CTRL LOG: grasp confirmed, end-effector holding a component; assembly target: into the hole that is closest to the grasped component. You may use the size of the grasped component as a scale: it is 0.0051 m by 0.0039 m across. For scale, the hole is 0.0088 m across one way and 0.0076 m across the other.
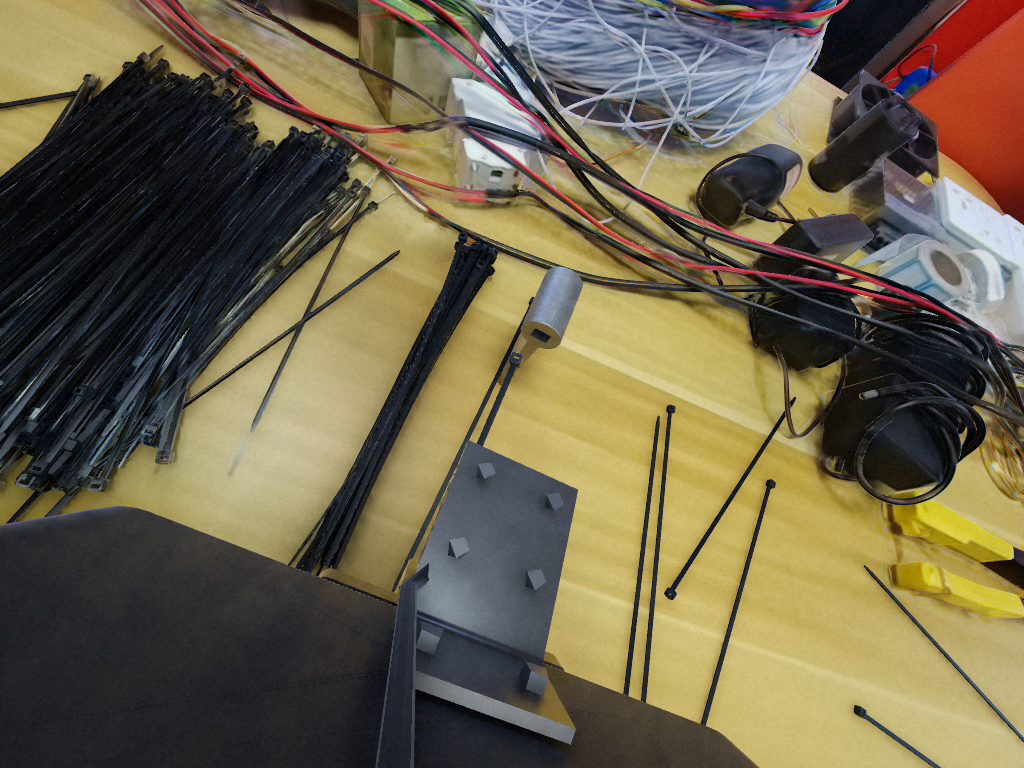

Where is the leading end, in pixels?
(518, 354)

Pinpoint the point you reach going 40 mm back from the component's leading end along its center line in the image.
(482, 437)

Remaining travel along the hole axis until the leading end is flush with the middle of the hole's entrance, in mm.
20.6 mm

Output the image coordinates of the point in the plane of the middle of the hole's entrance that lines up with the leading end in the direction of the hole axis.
(533, 319)

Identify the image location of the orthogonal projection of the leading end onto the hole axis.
(525, 370)

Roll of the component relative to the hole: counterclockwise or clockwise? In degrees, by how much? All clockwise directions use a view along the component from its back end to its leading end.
Can't tell exactly from this view: somewhere between 12° clockwise and 27° counterclockwise. I'd look again from closer, or from another side.

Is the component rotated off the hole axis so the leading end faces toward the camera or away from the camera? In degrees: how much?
toward, 8°

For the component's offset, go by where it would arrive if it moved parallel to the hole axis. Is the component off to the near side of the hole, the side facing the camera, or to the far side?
near

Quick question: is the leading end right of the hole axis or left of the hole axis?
left

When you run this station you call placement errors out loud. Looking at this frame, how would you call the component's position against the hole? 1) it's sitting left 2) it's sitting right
1

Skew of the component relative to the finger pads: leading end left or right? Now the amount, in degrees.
0°

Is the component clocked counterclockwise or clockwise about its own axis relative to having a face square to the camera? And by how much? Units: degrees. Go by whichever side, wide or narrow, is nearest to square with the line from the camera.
Can't tell exactly from this view: somewhere between 12° clockwise and 28° counterclockwise. A closer look or another angle would help.
